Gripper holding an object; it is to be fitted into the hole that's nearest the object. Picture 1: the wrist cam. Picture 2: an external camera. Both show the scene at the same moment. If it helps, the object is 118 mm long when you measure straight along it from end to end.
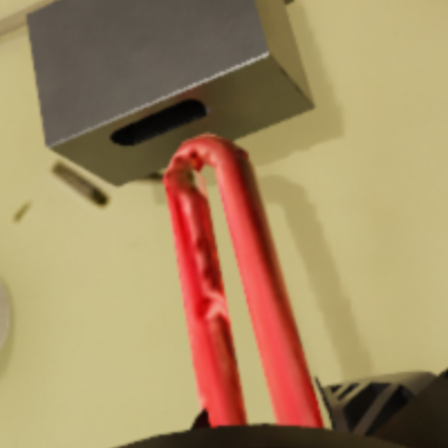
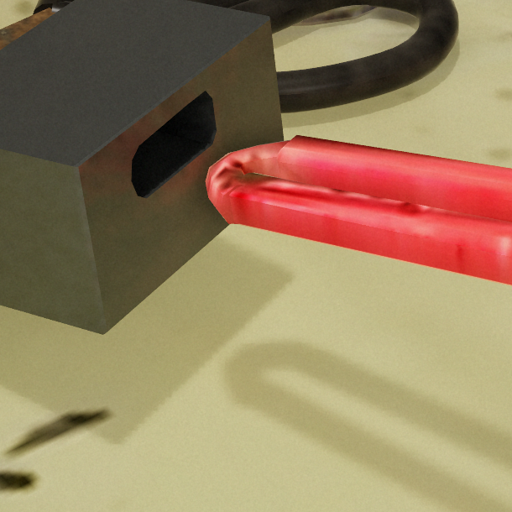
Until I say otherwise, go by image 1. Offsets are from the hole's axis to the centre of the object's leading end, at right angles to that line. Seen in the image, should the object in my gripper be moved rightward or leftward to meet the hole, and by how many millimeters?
Leftward, 8.5 mm

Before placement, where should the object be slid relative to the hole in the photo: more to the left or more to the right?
It should be slid more to the left.

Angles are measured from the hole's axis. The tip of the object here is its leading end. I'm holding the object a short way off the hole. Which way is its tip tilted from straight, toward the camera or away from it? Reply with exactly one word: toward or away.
away

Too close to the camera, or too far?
Too far.
